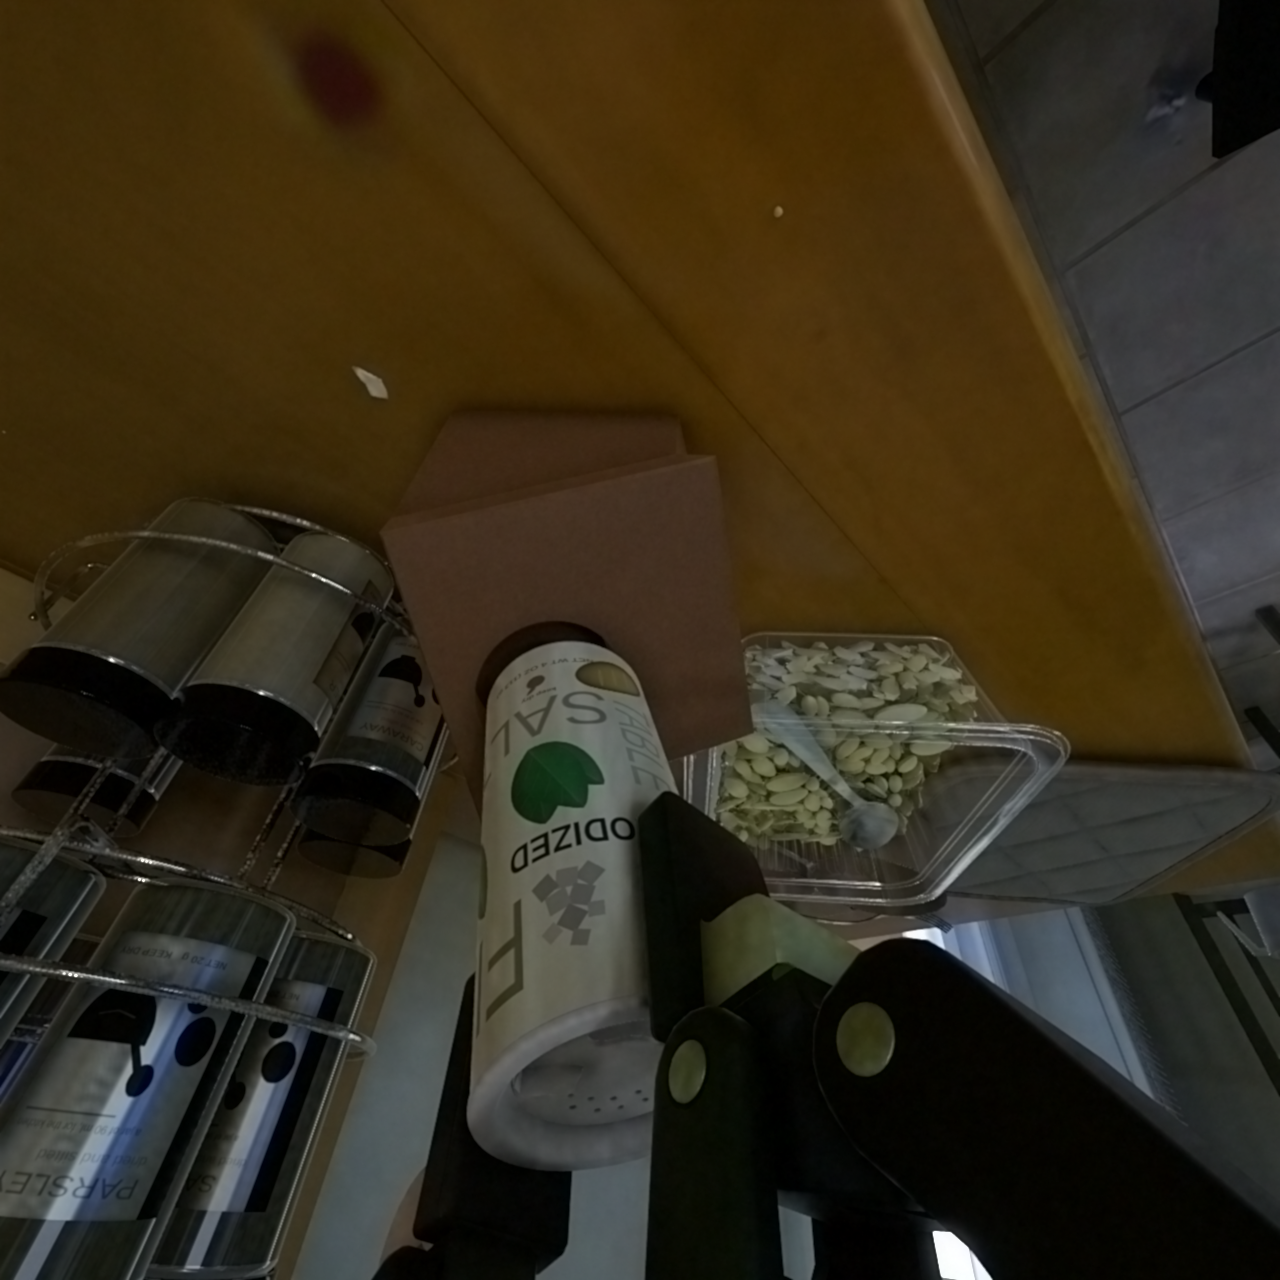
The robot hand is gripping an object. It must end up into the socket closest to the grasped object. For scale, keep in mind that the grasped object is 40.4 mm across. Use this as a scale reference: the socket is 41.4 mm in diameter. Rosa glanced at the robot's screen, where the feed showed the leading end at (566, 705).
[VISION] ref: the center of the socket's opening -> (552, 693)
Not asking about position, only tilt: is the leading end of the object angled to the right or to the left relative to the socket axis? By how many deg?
right, 9°
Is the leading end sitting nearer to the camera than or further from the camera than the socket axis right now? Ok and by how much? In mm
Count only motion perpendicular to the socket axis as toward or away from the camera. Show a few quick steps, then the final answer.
Leading end at (566, 705), socket at (552, 693)
Gap along the axis ≈ 8.4 mm
Pushed straight in, it lands at (560, 693)
Its miss has a component of 3.4 px further from the camera
Scale that way ≈ 3.3 px/mm
Offset = 3.4 / 3.3 = 1.0 mm
Answer: further, 1.0 mm
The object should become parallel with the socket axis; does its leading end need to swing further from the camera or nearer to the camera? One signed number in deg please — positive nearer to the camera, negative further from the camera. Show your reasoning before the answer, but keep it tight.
Leading end at (566, 705)
50 mm back along its center line: (588, 852)
If it were straight, that would be at (613, 810)
The difference has a component of 31.1 px further from the camera
At about 4.31 px/mm, that's 31.1 / 4.31 = 7.2 mm
Its back end leans asin(7.2 / 50) = 8° that way, so its leading end points nearer to the camera
Answer: -8
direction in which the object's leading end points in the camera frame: [-0.19, -0.47, 0.86]
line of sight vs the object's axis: 35°
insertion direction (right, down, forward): [-0.29, -0.30, 0.91]
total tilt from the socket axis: 12°
